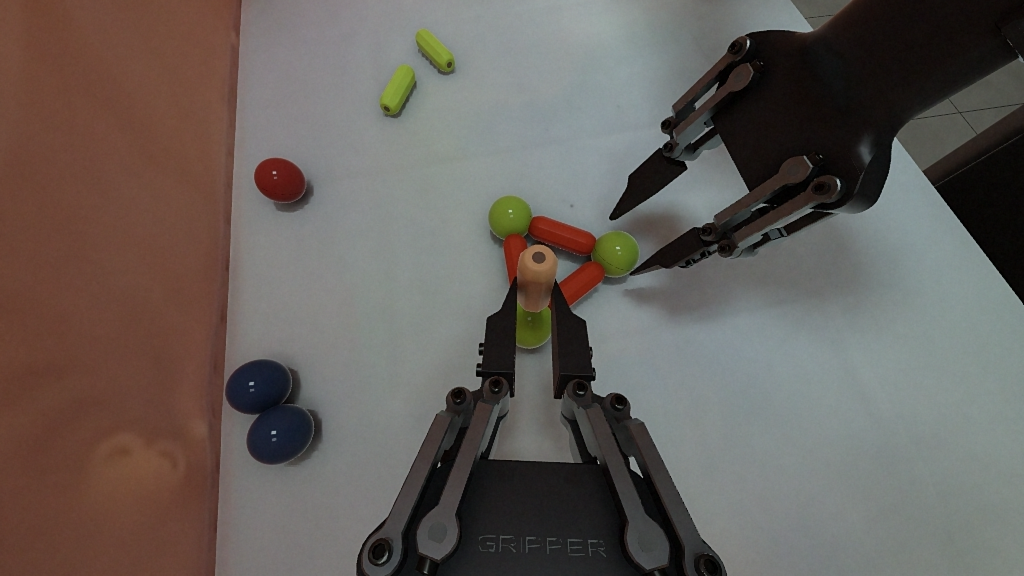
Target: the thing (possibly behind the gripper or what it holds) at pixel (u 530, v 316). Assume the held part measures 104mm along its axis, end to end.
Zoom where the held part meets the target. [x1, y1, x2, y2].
[470, 260, 570, 360]
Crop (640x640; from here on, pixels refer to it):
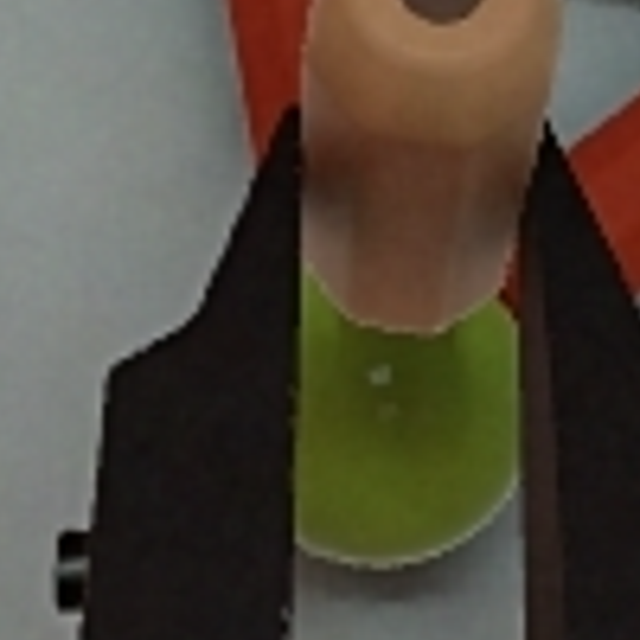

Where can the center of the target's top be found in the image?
x=386, y=362

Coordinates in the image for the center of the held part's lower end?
x=390, y=358

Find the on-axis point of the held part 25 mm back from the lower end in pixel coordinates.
x=402, y=266

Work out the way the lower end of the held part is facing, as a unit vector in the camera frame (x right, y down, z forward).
[0.01, 0.40, 0.92]

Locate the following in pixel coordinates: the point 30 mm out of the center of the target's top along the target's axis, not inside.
x=408, y=273

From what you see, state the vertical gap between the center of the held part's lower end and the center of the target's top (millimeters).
2.1

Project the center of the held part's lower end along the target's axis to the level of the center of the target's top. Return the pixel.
x=389, y=363

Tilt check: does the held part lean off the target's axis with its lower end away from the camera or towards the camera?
towards

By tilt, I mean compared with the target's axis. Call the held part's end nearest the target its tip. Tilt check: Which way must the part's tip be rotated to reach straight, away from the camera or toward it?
The tip must be rotated 4° away from the camera.

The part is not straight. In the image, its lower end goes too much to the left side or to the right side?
right

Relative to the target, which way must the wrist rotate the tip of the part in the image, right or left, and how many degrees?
Left, 2 degrees
